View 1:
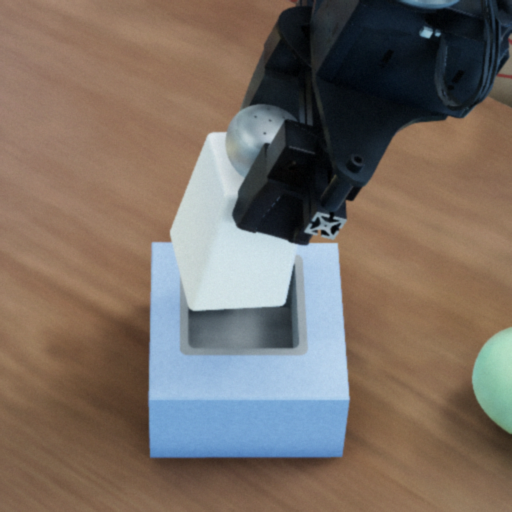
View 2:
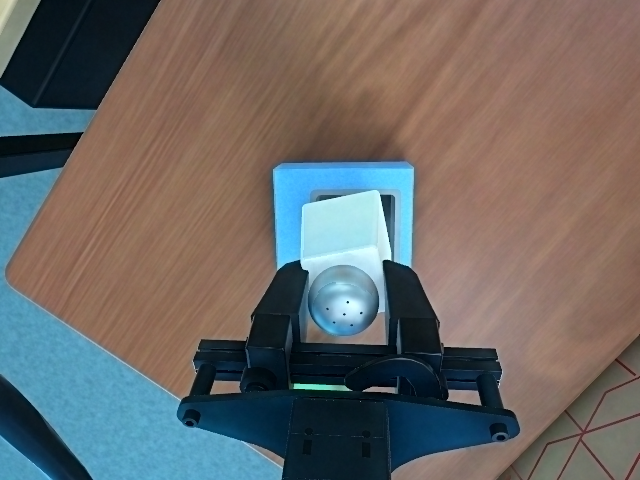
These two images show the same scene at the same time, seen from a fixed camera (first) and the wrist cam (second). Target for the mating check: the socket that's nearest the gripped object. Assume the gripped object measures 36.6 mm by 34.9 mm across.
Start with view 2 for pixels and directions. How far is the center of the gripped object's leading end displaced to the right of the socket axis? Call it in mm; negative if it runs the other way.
-4
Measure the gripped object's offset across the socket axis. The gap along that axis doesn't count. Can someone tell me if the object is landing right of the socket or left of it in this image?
It's landing left of it.
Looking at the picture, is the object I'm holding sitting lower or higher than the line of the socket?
higher
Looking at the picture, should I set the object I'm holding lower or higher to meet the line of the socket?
lower
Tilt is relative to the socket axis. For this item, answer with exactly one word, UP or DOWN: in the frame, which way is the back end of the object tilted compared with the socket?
DOWN
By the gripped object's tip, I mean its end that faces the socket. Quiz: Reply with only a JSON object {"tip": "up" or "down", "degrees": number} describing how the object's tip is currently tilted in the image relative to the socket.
{"tip": "up", "degrees": 10}
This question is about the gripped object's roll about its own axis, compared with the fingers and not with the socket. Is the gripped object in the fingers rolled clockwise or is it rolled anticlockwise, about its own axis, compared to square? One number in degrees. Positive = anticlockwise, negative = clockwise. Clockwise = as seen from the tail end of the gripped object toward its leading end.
12
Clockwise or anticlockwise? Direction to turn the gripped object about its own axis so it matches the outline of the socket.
clockwise
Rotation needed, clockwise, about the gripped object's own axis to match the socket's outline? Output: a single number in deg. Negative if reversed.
12
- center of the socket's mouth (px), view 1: (242, 303)
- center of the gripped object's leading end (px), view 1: (226, 269)
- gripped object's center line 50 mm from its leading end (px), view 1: (255, 171)
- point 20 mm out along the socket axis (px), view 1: (244, 267)
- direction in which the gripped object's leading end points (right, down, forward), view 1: [-0.20, 0.64, 0.74]
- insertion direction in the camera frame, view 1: [-0.03, 0.65, 0.76]
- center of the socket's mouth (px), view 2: (355, 231)
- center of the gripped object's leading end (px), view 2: (347, 230)
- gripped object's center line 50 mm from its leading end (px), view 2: (346, 280)
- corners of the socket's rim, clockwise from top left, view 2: (315, 195), (395, 194), (393, 267), (317, 267)
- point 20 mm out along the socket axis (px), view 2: (355, 241)
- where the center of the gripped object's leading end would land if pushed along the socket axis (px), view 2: (347, 219)
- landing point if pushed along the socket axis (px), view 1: (225, 312)
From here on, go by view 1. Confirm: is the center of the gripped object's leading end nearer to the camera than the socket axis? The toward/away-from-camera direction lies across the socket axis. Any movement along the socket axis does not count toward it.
yes
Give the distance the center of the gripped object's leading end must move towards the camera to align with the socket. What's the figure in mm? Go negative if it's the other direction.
-4
